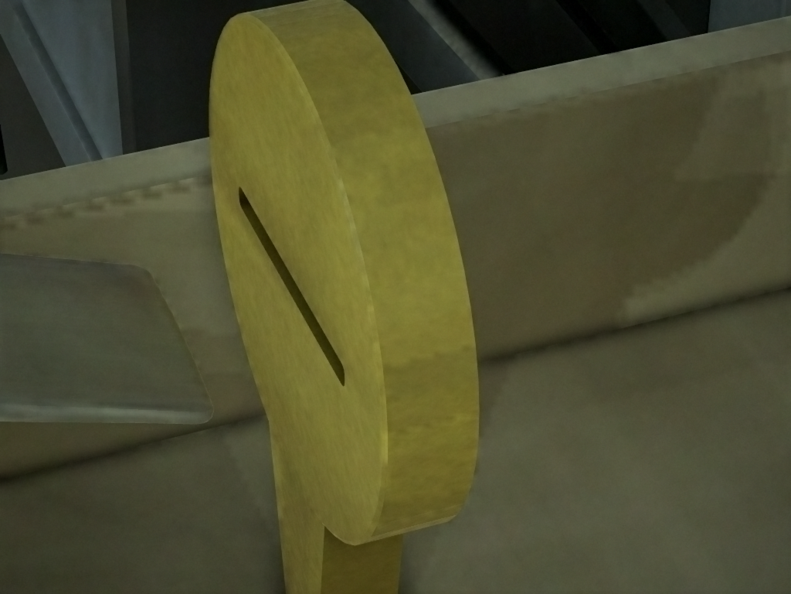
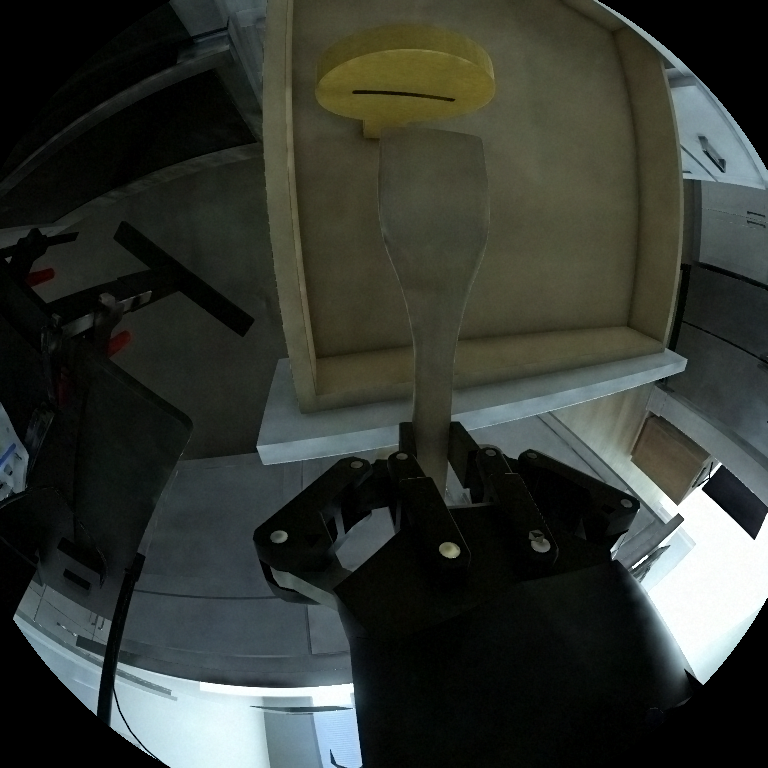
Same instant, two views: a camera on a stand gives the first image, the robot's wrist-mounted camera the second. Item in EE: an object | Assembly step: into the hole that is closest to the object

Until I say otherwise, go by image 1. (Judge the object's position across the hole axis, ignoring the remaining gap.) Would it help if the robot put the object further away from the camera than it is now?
Yes
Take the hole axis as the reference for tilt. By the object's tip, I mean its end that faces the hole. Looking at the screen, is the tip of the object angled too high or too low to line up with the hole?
Too low
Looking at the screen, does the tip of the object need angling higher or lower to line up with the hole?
Higher
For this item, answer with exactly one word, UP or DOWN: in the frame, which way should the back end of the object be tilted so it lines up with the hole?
DOWN
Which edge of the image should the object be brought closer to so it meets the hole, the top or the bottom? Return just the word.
top
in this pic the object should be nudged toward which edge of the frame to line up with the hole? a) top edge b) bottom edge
a
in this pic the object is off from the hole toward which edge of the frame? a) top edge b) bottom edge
b
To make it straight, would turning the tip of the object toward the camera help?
Yes
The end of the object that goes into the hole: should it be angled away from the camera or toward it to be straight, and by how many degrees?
Toward the camera, 4°
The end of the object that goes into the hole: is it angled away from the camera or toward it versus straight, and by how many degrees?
Away from the camera, 4°
